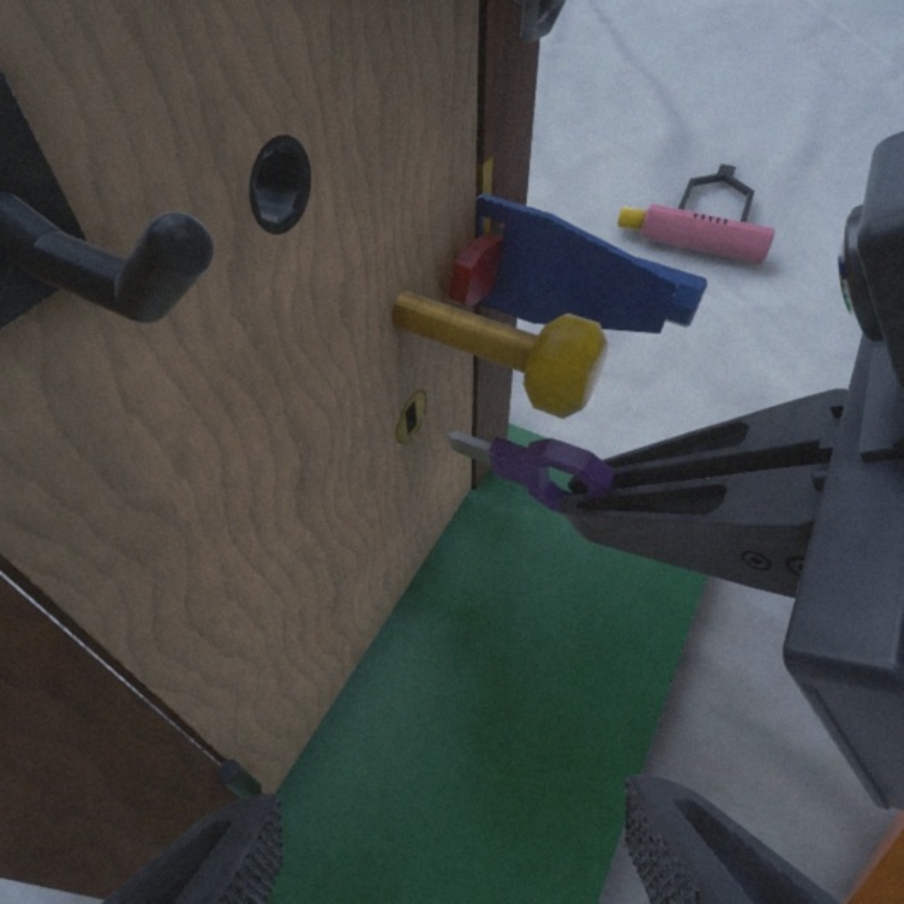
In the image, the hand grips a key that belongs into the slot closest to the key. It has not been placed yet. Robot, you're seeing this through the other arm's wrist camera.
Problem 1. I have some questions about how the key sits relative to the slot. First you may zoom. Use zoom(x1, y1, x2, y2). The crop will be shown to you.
zoom(270, 310, 530, 570)
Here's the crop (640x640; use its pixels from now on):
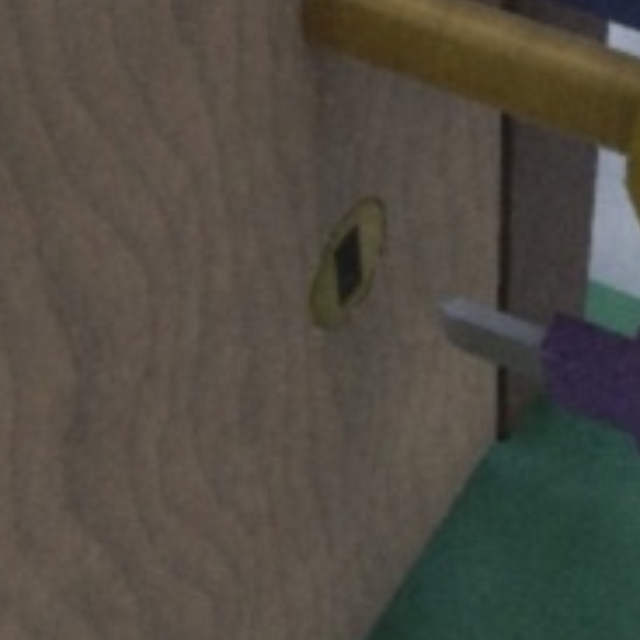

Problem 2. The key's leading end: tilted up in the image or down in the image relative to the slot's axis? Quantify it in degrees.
down, 3 deg

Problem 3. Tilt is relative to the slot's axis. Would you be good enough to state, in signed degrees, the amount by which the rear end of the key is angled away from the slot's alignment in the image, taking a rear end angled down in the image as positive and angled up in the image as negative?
-3°

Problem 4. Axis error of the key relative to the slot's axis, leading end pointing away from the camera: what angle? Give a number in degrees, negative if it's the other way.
+3

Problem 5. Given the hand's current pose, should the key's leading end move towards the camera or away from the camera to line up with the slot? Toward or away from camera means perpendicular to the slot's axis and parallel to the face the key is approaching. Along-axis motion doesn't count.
away

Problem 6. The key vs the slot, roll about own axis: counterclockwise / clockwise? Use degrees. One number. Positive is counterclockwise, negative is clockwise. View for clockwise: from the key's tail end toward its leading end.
+15
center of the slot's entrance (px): (348, 266)
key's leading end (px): (441, 317)
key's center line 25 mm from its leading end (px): (629, 386)
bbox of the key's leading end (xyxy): [430, 292, 451, 341]
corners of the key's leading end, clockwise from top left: (439, 292), (451, 326), (442, 341), (430, 308)
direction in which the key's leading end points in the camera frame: [-0.88, -0.33, 0.35]
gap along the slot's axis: 18 mm
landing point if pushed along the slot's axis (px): (316, 265)
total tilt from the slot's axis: 4 deg
